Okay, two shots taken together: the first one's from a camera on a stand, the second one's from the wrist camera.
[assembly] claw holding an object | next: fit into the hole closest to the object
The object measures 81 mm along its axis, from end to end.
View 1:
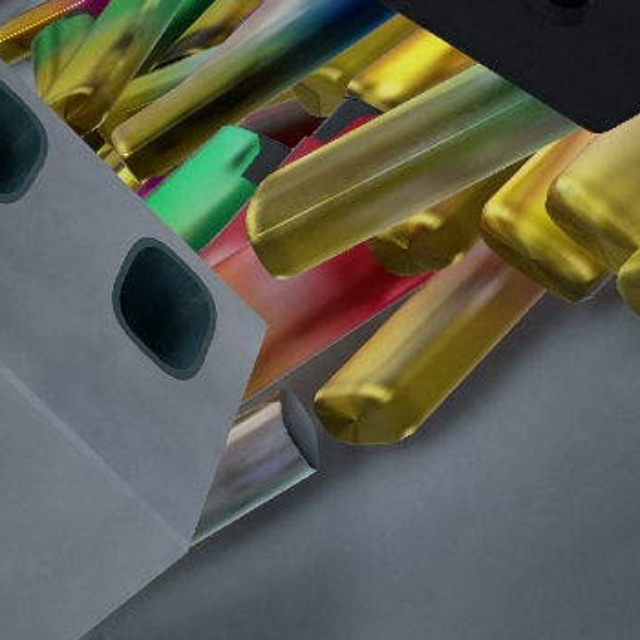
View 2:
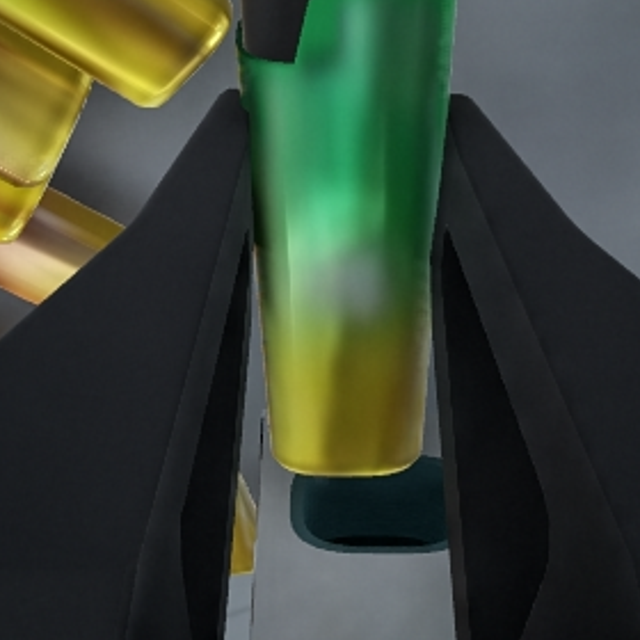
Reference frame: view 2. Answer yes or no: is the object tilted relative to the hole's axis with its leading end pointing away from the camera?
no
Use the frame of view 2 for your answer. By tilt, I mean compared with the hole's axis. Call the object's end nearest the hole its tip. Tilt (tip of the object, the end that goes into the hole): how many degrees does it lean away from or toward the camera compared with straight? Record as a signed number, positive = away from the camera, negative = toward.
-12°
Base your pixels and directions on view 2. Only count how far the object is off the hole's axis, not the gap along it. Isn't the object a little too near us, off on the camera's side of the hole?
No
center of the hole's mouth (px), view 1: (165, 306)
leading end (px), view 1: (266, 233)
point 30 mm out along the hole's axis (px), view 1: (333, 164)
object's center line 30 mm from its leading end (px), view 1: (467, 127)
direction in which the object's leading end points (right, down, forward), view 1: [-0.85, 0.44, 0.27]
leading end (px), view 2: (346, 450)
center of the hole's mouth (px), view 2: (383, 503)
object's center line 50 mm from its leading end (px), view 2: (345, 187)
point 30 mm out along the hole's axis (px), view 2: (392, 422)
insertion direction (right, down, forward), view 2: [-0.03, 0.48, 0.88]
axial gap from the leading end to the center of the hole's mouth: 14.7 mm
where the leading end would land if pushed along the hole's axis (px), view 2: (345, 487)
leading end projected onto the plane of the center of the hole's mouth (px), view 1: (186, 300)
